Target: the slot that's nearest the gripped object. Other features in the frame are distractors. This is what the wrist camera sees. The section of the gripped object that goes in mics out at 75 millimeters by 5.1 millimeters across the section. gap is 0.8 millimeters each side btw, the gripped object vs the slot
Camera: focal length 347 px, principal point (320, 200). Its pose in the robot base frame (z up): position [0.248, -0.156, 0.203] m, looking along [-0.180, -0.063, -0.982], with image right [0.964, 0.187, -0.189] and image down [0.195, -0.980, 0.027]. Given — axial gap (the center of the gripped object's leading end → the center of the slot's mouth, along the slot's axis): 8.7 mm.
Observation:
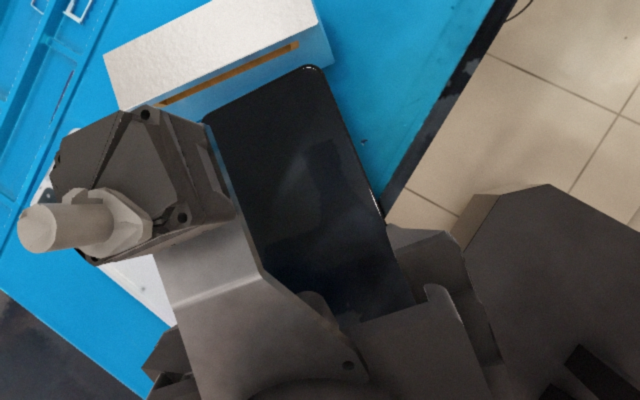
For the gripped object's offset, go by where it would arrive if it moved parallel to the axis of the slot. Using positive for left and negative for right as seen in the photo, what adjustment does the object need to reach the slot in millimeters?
+13 mm
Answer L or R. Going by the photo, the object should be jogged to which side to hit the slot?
L
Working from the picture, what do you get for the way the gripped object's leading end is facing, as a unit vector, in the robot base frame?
[-0.54, 0.83, 0.12]
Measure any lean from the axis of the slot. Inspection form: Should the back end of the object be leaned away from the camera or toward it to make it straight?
The back end should be leaned 6° toward the camera.
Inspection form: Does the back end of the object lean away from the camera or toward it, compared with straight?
The back end leans 6° away from the camera.
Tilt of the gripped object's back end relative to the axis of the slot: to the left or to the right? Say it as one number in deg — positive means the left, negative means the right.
-5
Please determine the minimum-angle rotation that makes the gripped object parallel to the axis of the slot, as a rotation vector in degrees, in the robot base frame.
[-6, -3, -3]
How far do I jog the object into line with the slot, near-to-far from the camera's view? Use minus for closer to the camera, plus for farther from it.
-6 mm
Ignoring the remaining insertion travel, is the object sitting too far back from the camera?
Yes.
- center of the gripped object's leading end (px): (255, 89)
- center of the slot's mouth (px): (224, 76)
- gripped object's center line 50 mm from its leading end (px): (292, 176)
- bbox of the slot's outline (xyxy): [158, 43, 294, 105]
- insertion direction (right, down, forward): [-0.32, -0.95, 0.04]
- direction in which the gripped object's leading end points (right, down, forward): [-0.39, -0.92, -0.07]
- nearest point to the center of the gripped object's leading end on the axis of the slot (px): (229, 92)
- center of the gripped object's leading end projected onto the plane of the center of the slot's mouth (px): (250, 74)
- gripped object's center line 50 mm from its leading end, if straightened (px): (284, 178)
